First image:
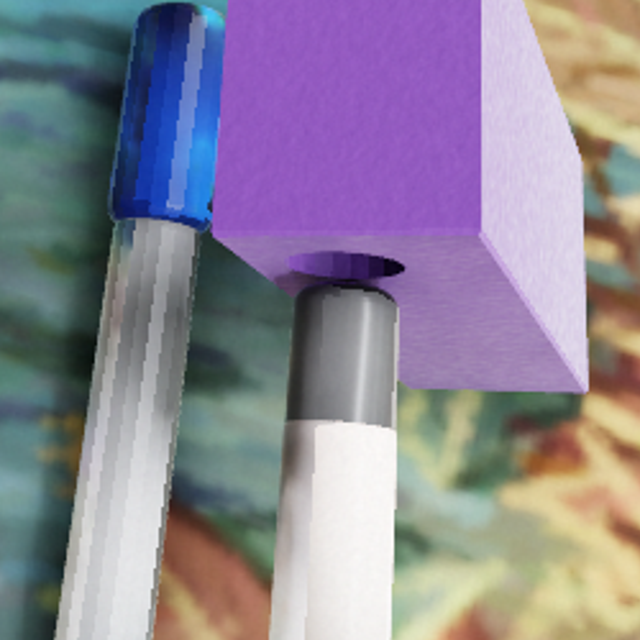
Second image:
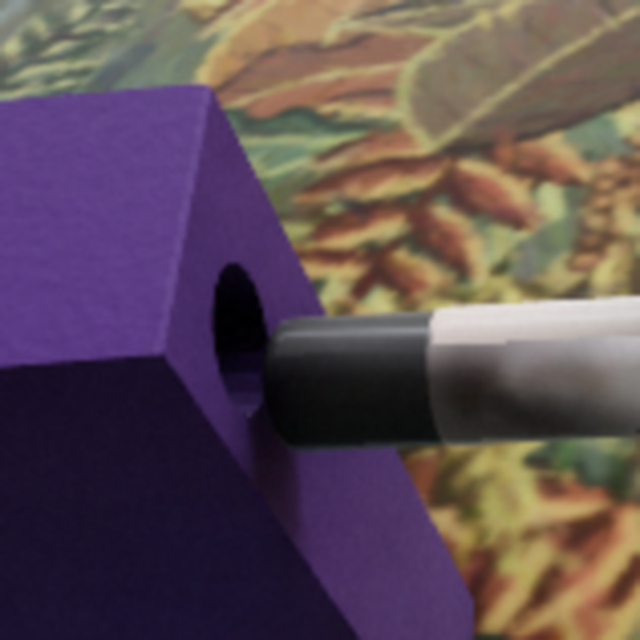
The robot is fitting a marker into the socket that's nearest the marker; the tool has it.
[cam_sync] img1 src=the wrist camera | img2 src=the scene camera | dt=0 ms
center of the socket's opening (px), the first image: (344, 265)
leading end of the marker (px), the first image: (346, 288)
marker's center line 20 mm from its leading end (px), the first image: (337, 476)
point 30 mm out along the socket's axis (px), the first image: (334, 561)
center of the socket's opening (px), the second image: (241, 339)
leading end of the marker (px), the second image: (276, 386)
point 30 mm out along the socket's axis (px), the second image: (586, 312)
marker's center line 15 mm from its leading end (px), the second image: (443, 377)
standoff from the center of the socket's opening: 1.3 mm
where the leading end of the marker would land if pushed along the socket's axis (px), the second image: (262, 387)
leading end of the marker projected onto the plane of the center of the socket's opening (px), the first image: (346, 277)
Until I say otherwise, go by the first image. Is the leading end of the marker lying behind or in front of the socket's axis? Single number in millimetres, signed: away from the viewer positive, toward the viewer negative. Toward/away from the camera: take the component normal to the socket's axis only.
5.9
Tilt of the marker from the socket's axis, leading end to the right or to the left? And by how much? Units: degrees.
right, 1°
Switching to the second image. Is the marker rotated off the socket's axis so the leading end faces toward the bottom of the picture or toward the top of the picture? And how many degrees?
up, 1°
